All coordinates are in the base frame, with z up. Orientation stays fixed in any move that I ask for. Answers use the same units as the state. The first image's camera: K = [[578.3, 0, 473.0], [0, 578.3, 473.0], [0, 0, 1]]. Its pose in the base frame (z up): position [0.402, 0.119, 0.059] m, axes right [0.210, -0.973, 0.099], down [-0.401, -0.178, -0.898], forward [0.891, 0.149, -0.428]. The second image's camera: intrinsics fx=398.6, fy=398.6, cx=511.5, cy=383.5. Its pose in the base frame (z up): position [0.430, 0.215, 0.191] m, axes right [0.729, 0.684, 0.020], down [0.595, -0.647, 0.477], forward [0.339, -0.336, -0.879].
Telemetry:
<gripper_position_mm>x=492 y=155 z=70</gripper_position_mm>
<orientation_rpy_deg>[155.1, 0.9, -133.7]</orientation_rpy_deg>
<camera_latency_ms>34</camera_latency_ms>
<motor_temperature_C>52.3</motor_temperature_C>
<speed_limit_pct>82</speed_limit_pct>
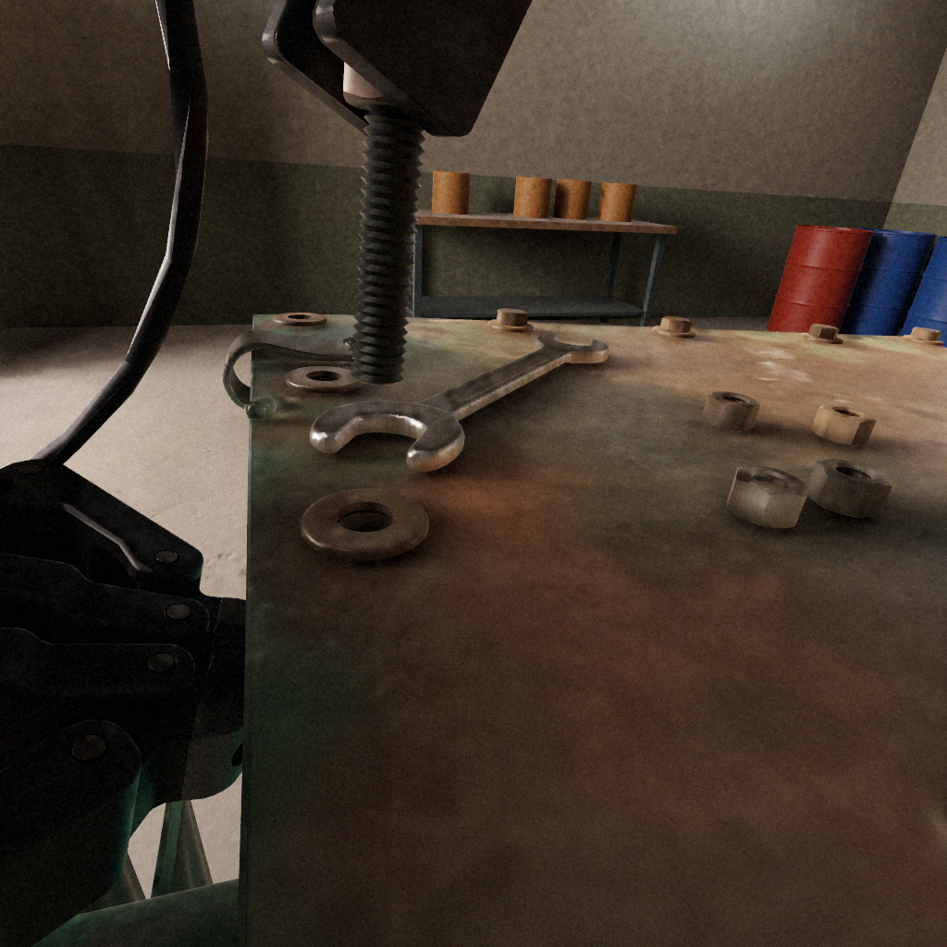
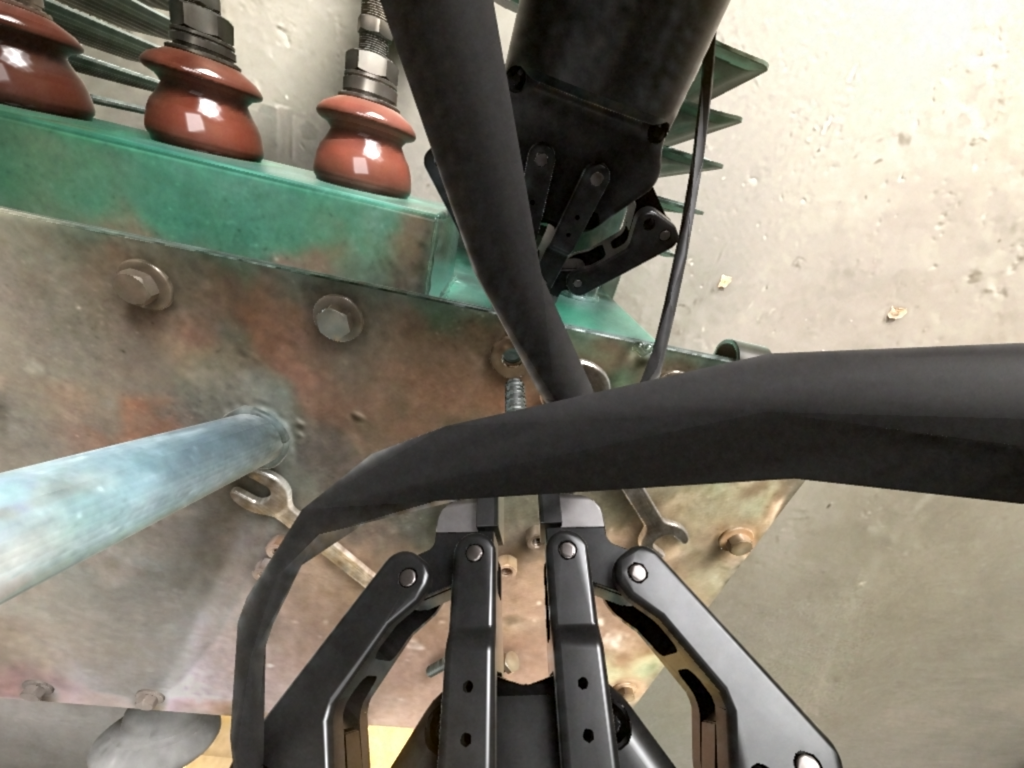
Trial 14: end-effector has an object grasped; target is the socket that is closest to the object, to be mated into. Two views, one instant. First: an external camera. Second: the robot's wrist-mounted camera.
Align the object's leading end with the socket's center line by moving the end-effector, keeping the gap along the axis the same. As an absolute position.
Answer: x=491 y=156 z=70
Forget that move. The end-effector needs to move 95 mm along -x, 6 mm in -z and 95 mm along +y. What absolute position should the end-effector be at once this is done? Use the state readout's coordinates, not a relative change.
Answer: x=397 y=250 z=64
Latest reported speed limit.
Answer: 82%
